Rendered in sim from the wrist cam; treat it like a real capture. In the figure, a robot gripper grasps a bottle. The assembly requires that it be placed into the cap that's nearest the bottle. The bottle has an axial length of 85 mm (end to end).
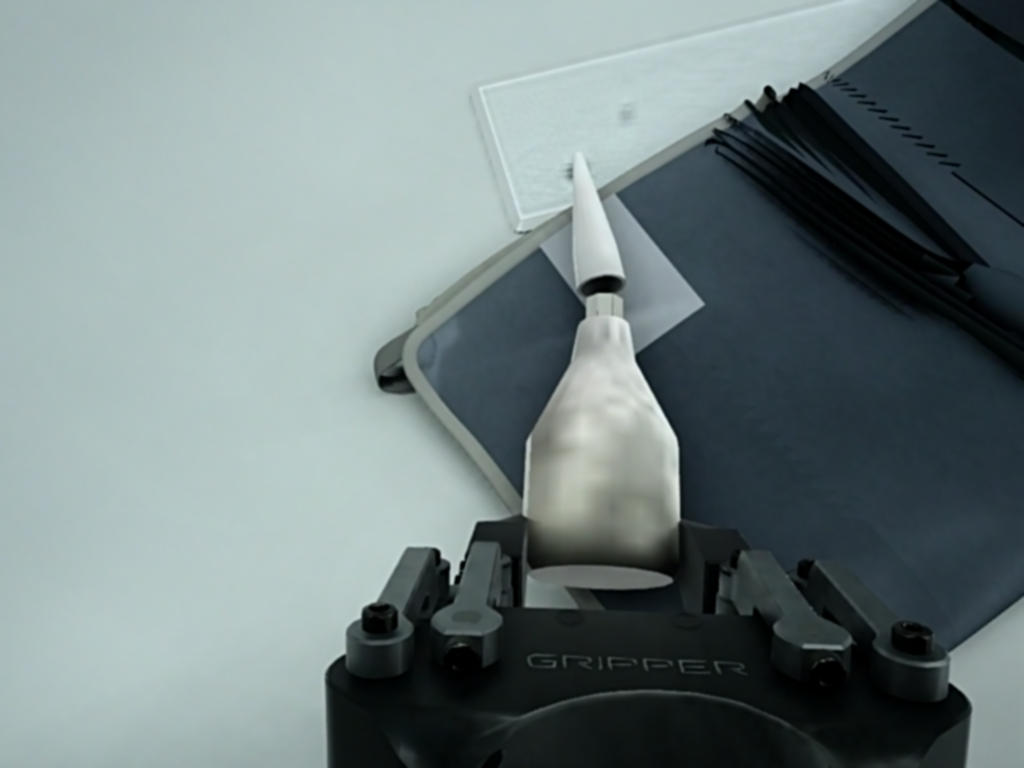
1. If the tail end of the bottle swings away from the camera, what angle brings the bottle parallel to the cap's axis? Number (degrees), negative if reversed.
2.5
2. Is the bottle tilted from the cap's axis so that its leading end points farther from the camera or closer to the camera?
farther
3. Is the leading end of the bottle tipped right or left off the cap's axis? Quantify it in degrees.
9.8° right
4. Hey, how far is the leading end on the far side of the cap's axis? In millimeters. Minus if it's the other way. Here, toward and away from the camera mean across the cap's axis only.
1
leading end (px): (604, 301)
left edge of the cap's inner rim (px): (580, 291)
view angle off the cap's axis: 62.2°
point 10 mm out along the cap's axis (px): (606, 315)
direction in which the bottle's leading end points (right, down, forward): [0.06, -0.92, 0.38]
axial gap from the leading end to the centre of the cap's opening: 5 mm
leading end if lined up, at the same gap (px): (604, 300)
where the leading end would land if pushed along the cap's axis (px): (601, 287)
